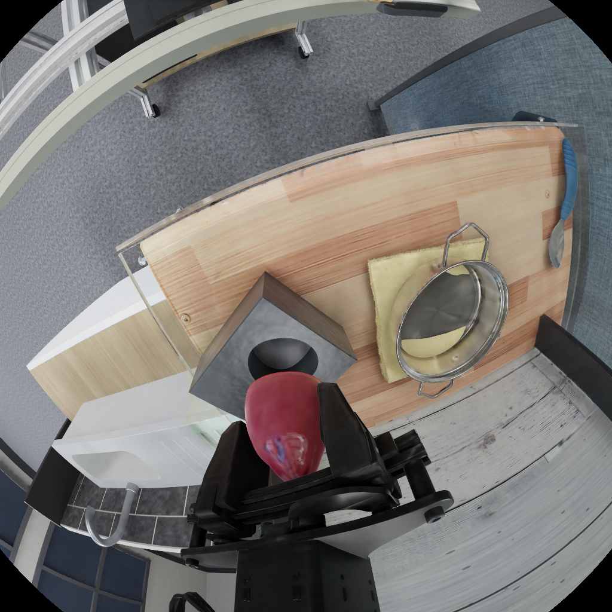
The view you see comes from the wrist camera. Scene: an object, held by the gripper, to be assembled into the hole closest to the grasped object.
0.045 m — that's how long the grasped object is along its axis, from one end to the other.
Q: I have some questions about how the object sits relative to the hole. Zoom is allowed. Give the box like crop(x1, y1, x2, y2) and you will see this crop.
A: crop(160, 270, 410, 520)
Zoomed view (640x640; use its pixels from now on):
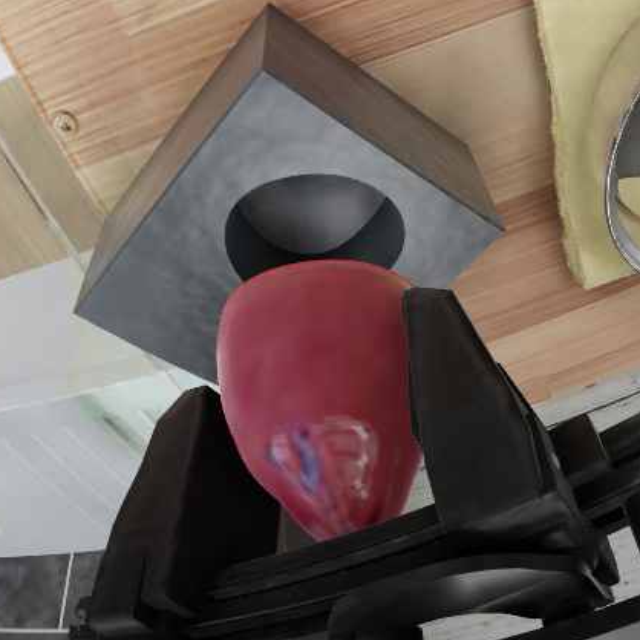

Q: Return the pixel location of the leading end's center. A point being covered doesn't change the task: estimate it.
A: (324, 339)

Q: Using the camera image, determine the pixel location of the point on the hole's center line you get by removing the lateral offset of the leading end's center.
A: (320, 347)

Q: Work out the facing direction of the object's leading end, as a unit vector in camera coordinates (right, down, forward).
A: [-0.11, -0.45, 0.88]

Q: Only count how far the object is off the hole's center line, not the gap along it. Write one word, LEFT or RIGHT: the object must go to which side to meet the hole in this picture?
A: LEFT

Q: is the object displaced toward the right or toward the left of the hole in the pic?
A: toward the right

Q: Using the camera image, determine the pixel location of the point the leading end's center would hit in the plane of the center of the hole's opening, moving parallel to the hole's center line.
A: (317, 241)

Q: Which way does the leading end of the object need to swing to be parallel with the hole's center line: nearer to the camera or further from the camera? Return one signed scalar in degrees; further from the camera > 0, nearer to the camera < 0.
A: 1

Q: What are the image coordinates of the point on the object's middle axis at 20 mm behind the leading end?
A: (331, 419)

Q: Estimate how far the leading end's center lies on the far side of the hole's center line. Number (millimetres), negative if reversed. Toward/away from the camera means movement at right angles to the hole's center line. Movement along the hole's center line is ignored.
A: -2.3

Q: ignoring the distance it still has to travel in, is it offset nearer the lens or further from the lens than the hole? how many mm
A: nearer the lens, 2.3 mm

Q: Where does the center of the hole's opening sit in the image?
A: (314, 249)

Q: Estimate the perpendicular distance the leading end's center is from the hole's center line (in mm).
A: 2.4
